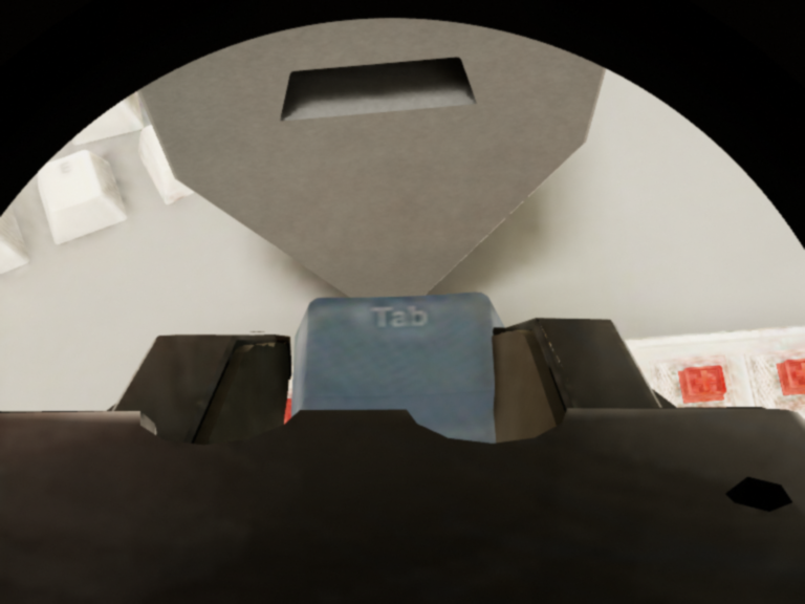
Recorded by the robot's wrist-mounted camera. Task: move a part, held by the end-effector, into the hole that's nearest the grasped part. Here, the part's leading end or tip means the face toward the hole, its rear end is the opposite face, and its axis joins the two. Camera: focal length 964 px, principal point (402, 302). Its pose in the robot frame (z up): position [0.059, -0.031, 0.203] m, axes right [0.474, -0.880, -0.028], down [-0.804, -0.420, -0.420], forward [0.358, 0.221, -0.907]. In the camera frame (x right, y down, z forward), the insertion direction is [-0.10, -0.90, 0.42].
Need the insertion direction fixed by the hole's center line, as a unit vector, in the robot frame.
[0.83, 0.56, 0.00]
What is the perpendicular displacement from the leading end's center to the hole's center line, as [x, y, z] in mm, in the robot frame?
[0.1, -0.1, -2.2]
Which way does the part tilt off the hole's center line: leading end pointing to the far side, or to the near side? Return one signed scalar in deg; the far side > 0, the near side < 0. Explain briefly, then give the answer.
If it were straight, the part would be seen about 66° from end-on
It's seen about 56° from end-on
Its rear end leans 66 - 56 = 10° to the near side, so its leading end points to the far side
Answer: 10
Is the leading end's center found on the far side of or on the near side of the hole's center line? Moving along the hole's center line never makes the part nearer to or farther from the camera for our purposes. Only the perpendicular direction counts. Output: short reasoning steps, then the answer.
Leading end at (399, 308), hole at (377, 89)
Gap along the axis ≈ 36.5 mm
Pushed straight in, it lands at (375, 79)
Its miss has a component of 9.5 px to the near side
Scale that way ≈ 4.32 px/mm
Offset = 9.5 / 4.32 = 2.2 mm
Answer: near side
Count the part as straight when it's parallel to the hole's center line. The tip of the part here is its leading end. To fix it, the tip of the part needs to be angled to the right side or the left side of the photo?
It needs to be angled to the left side.
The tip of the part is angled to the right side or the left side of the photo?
It is angled to the right side.
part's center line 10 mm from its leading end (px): (401, 376)
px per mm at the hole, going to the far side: 4.3
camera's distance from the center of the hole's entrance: 14.5 cm
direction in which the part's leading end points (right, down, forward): [-0.03, -0.82, 0.57]
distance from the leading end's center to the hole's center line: 2.2 mm
